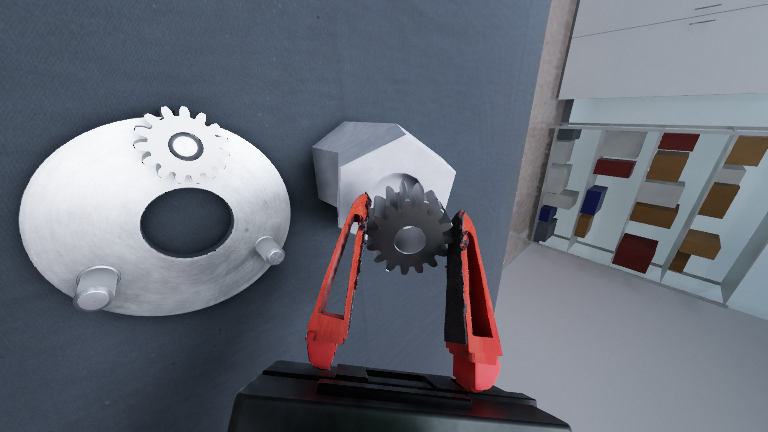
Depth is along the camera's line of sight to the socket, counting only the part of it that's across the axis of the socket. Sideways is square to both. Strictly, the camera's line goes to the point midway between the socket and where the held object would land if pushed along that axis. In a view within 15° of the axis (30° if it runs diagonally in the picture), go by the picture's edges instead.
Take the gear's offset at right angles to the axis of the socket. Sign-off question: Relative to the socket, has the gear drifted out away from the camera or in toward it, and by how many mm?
In toward the camera, 17 mm
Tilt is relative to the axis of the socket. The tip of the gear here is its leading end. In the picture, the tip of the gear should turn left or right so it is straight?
left
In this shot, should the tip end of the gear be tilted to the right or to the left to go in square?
It should be tilted to the left.
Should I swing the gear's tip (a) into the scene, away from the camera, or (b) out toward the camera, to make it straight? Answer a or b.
b
